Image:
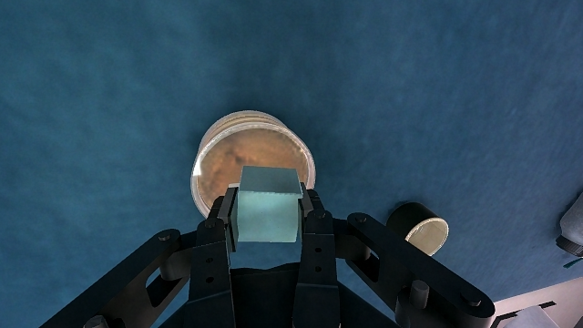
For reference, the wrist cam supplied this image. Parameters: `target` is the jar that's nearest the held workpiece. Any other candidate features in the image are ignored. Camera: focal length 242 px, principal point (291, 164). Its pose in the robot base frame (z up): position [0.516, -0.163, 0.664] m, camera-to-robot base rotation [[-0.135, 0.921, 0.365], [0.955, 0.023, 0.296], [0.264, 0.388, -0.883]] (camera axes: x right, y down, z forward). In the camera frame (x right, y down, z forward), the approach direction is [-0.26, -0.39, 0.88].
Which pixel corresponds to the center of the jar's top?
(257, 184)
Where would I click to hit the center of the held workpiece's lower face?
(267, 189)
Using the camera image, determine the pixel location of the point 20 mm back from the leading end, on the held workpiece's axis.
(268, 207)
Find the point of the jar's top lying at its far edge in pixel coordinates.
(273, 230)
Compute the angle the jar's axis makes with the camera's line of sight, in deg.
29
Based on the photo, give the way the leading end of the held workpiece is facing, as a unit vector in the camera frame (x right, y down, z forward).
[-0.10, -0.45, 0.89]
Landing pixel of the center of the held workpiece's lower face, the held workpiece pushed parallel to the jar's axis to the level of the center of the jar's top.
(265, 184)
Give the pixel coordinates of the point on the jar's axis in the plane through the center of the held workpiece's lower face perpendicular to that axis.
(259, 189)
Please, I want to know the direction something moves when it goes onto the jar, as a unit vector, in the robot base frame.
[0.00, 0.00, -1.00]
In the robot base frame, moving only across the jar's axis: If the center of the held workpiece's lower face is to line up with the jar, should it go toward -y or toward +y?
-y
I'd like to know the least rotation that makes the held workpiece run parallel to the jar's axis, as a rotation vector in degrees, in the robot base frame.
[-9, -5, 0]
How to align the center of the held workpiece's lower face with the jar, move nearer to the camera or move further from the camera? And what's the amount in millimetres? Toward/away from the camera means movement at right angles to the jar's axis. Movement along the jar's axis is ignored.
2 mm nearer
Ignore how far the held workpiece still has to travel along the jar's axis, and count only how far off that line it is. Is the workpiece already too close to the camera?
No
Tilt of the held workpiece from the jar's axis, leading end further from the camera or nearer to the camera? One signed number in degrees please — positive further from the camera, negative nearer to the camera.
-1
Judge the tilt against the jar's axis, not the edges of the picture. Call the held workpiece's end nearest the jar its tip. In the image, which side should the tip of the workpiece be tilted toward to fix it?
Left
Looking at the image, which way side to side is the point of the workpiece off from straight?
Right
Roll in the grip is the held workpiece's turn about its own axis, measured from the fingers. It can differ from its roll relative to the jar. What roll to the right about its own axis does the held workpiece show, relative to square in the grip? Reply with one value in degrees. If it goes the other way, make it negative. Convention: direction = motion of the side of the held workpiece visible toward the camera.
8
